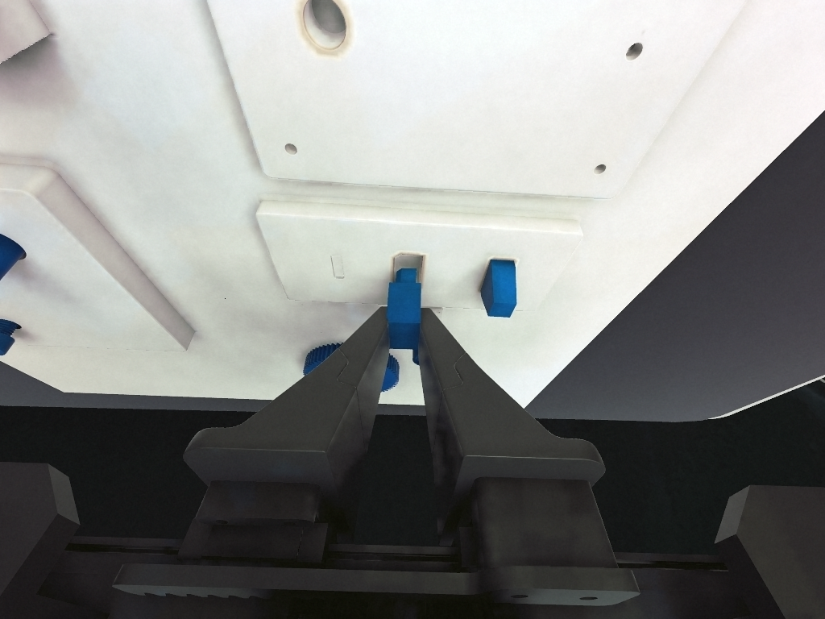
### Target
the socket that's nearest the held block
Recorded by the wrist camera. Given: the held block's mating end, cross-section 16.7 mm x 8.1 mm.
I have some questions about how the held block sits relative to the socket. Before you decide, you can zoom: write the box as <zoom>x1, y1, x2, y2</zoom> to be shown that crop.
<zoom>340, 230, 480, 370</zoom>
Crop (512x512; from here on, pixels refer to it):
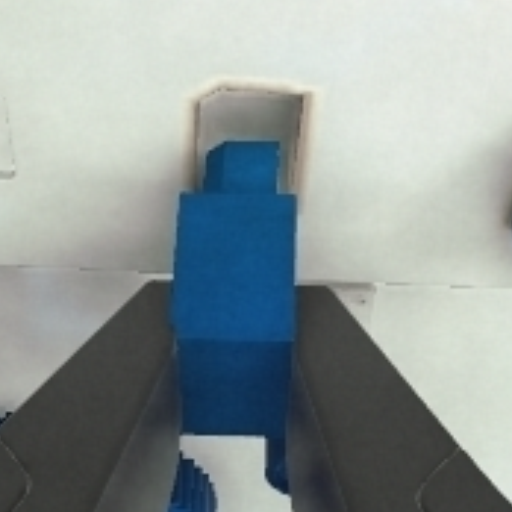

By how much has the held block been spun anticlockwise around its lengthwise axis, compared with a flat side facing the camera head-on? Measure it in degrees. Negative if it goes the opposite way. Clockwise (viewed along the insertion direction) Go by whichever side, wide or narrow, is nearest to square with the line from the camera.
+2

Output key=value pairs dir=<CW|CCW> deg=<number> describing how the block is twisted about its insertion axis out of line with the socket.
dir=CCW deg=3

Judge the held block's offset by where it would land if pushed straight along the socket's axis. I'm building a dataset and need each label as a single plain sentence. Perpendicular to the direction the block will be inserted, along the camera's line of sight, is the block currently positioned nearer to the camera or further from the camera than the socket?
It is positioned further from the camera.

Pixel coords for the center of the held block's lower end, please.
(243, 187)

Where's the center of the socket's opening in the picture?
(245, 153)

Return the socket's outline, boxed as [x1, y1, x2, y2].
[194, 91, 302, 210]

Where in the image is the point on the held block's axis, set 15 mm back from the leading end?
(238, 300)

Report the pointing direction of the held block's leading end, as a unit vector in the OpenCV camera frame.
[0.03, -0.85, 0.53]

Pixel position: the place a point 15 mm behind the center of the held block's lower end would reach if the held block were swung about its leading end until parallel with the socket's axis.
(240, 297)

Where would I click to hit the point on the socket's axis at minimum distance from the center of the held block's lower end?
(245, 170)

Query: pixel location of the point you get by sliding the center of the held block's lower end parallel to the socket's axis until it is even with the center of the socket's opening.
(243, 170)
